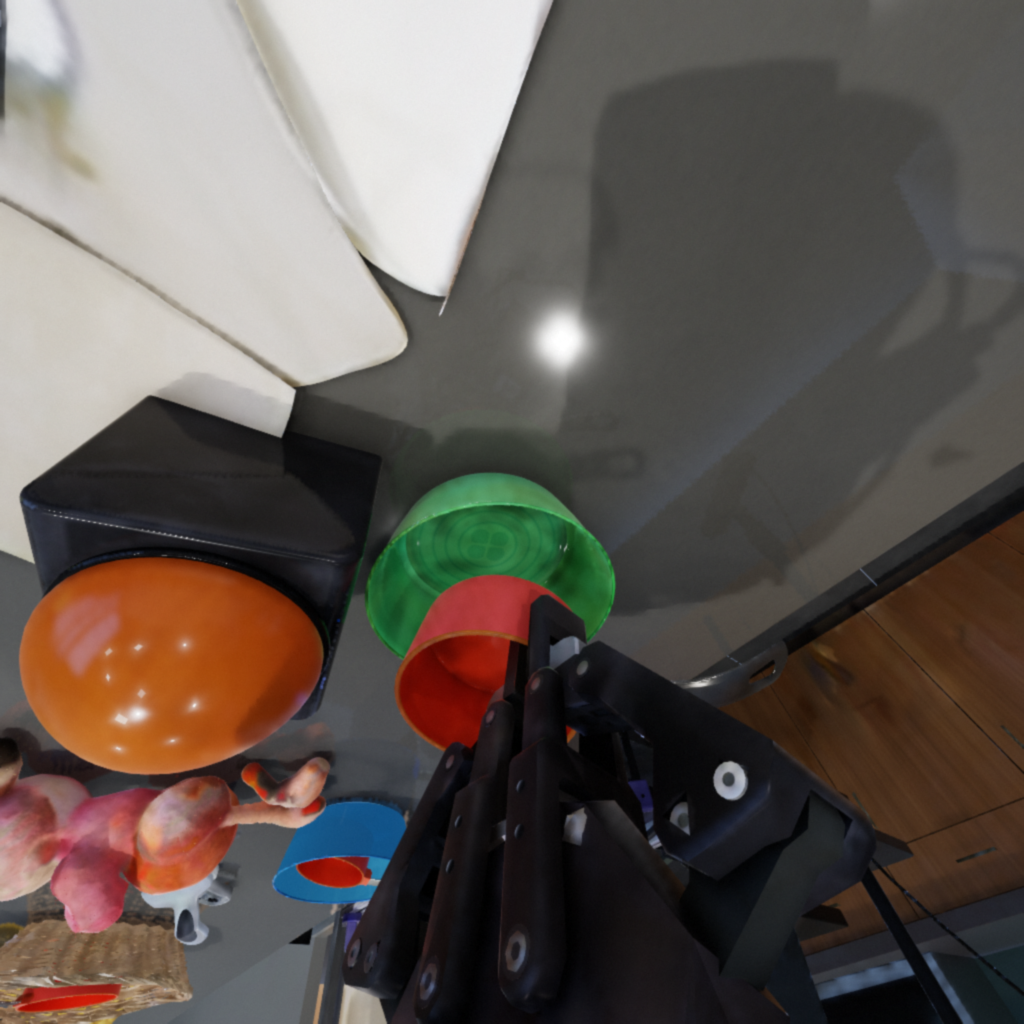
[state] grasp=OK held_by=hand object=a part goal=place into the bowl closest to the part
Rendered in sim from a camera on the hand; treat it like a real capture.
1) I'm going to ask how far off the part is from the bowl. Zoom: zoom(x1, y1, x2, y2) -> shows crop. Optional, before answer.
zoom(220, 320, 710, 810)
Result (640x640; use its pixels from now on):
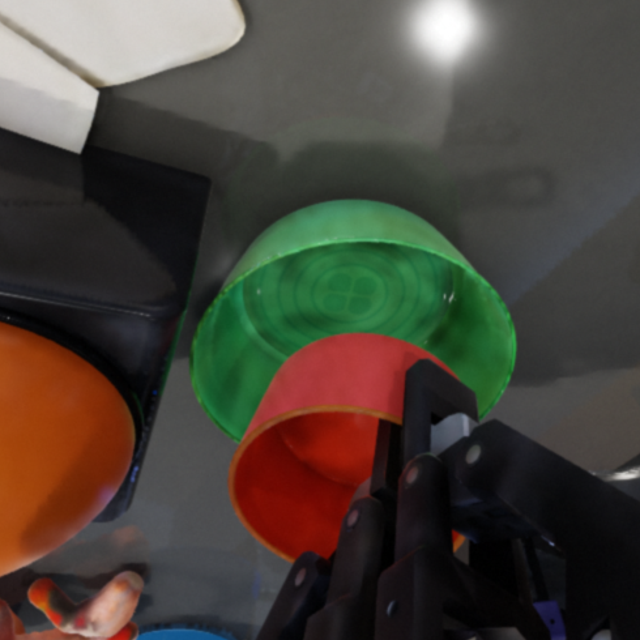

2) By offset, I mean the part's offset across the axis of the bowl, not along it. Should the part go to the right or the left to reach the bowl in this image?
The left

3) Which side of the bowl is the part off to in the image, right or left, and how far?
Right, 4.4 mm

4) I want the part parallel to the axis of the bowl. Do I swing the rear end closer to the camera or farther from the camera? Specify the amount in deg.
farther, 7.2 degrees

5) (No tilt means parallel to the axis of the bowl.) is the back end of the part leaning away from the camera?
no

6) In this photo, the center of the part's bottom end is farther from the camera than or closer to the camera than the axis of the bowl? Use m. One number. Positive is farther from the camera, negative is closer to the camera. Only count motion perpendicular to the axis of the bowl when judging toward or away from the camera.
-0.0010

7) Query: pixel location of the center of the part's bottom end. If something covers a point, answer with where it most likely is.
(374, 411)

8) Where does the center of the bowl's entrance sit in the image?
(357, 372)

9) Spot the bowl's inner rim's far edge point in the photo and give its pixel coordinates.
(369, 467)

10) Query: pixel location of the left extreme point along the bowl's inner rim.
(197, 391)

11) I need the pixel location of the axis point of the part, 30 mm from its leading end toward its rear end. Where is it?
(359, 483)

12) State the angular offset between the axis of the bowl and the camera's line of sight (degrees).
47.0 degrees

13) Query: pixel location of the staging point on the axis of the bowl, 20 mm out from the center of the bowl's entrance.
(362, 415)

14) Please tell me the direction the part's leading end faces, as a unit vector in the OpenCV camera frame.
[0.14, -0.48, 0.86]

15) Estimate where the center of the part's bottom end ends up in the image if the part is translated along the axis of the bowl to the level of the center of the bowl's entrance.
(369, 368)
